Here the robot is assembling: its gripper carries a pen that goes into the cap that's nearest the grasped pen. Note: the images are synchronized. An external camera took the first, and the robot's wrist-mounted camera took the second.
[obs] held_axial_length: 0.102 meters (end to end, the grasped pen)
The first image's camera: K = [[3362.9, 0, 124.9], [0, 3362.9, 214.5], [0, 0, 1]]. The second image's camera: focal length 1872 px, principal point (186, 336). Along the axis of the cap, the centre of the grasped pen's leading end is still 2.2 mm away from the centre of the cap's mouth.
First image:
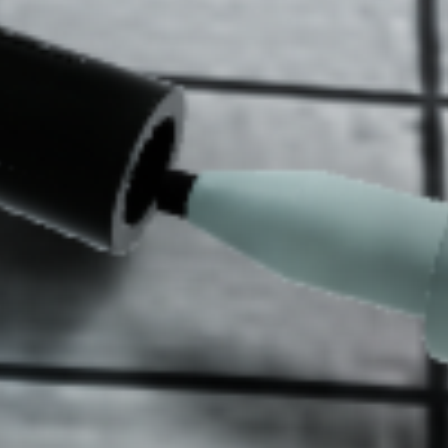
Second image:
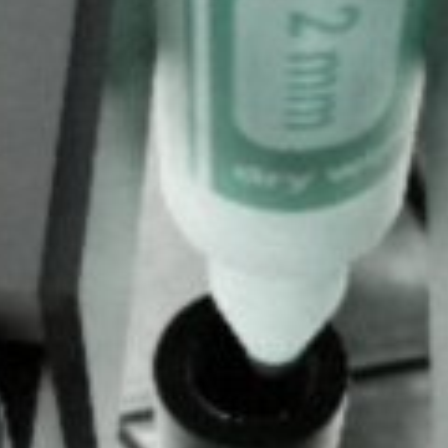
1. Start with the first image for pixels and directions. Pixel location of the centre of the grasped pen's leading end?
(164, 189)
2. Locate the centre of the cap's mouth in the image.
(149, 171)
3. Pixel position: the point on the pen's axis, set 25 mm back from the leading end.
(432, 260)
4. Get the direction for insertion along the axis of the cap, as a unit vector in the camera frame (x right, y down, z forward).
[-0.90, -0.35, 0.26]
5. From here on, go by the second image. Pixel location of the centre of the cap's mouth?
(251, 364)
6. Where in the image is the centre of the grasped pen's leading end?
(273, 354)
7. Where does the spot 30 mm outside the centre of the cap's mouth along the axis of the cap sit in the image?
(265, 120)
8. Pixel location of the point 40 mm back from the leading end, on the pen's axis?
(288, 62)
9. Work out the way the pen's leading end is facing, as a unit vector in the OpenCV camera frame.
[0.02, 0.44, 0.90]
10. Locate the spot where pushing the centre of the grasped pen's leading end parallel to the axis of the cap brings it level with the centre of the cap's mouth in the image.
(272, 369)
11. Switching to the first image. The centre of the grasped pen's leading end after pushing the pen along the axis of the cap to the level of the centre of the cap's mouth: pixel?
(141, 180)
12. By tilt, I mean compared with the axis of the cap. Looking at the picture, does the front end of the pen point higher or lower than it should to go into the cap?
lower
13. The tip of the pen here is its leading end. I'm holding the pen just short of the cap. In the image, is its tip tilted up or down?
Down
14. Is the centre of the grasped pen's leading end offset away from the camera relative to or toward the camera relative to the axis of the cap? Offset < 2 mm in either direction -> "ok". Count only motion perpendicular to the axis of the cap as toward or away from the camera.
ok
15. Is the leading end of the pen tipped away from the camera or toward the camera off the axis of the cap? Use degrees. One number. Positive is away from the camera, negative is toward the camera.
5
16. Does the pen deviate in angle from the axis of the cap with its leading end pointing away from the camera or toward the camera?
away
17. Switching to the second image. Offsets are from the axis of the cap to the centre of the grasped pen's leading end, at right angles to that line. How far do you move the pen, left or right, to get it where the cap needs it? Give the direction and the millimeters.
1.7 mm left
